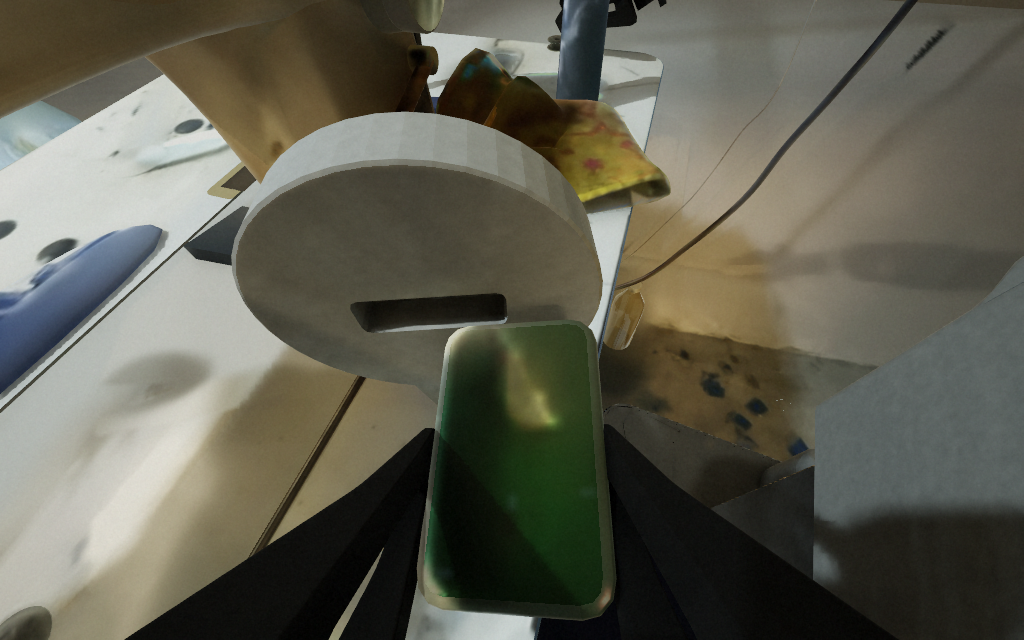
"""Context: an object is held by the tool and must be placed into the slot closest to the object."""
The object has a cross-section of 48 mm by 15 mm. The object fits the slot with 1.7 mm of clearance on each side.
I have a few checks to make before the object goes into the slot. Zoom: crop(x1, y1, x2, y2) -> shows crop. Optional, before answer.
crop(270, 40, 870, 640)
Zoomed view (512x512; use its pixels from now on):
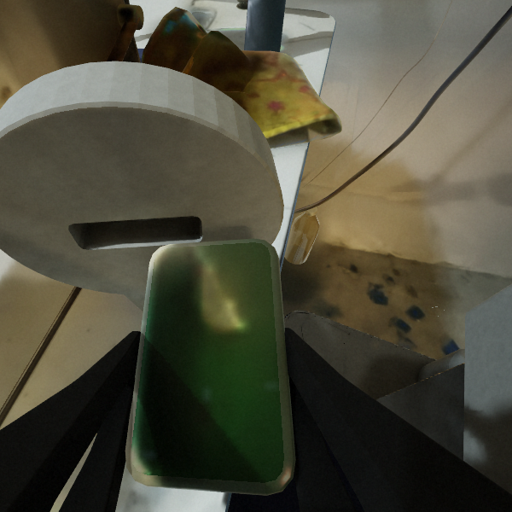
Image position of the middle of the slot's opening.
[138, 233]
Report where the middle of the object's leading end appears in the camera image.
[214, 247]
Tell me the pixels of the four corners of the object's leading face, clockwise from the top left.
[158, 242], [267, 235], [268, 252], [168, 258]
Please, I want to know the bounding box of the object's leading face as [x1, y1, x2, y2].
[158, 235, 268, 258]
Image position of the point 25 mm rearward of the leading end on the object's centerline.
[212, 310]
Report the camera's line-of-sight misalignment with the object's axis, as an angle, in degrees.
62
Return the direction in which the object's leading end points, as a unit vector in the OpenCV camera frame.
[0.03, -0.87, 0.49]
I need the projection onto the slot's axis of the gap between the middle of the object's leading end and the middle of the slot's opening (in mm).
8.6
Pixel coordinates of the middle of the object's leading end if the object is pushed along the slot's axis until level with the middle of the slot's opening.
[212, 229]
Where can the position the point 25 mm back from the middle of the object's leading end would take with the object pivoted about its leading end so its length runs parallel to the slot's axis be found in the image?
[219, 308]
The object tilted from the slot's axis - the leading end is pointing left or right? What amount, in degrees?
5° right
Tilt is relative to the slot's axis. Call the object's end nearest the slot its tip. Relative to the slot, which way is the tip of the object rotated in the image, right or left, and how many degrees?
Right, 5 degrees
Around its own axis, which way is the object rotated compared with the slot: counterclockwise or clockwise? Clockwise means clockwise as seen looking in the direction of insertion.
counterclockwise
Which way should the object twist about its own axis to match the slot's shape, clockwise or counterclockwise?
clockwise
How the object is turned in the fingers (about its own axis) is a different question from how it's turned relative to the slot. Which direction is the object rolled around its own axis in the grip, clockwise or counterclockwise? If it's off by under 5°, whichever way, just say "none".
counterclockwise
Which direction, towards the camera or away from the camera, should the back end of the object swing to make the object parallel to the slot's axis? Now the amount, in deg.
5° towards
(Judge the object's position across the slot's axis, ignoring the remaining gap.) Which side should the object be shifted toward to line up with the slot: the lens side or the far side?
the far side
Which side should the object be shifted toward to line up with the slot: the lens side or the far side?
the far side
